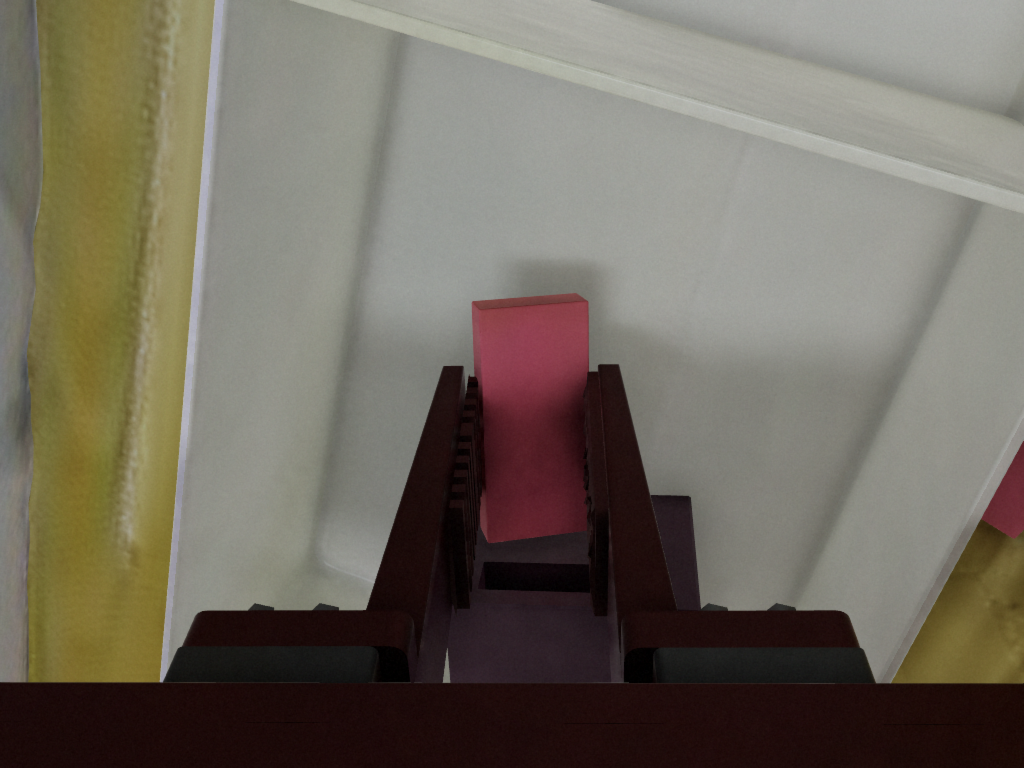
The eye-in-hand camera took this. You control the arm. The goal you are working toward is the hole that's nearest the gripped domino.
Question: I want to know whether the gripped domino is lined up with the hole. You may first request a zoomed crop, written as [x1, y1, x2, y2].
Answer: [300, 200, 750, 650]
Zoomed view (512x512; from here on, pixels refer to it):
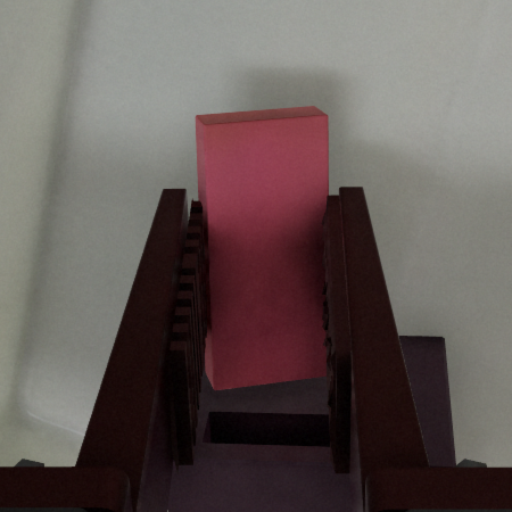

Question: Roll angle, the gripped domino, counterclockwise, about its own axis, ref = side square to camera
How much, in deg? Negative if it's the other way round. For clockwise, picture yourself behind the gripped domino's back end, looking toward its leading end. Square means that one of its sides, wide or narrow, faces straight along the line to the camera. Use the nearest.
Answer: +14

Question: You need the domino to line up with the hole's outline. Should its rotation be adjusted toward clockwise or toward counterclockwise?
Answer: It should be adjusted toward clockwise.

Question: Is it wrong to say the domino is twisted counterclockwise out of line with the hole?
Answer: No

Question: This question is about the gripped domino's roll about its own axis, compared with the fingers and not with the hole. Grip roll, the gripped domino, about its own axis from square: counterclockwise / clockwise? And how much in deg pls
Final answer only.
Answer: 16 degrees counterclockwise

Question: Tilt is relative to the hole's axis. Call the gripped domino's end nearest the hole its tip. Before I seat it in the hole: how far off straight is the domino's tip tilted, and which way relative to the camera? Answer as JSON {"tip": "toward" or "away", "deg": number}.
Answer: {"tip": "toward", "deg": 7}

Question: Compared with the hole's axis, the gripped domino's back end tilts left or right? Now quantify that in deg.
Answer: 1 degree right

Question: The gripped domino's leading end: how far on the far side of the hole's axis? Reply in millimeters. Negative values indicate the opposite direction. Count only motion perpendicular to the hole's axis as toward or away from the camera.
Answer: +3

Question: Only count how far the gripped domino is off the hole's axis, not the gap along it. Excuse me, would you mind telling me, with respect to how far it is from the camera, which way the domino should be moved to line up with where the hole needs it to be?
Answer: Nearer the camera
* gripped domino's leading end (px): (267, 374)
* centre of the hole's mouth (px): (269, 428)
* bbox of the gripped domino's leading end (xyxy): [205, 358, 330, 391]
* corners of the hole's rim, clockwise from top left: (209, 411), (334, 414), (332, 446), (201, 442)
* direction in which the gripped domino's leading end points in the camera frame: [0.03, 0.95, 0.30]

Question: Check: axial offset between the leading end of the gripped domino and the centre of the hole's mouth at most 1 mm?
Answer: no
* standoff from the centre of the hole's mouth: 9 mm
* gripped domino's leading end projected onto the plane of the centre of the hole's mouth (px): (269, 418)
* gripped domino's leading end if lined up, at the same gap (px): (267, 384)
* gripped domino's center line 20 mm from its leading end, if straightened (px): (263, 270)
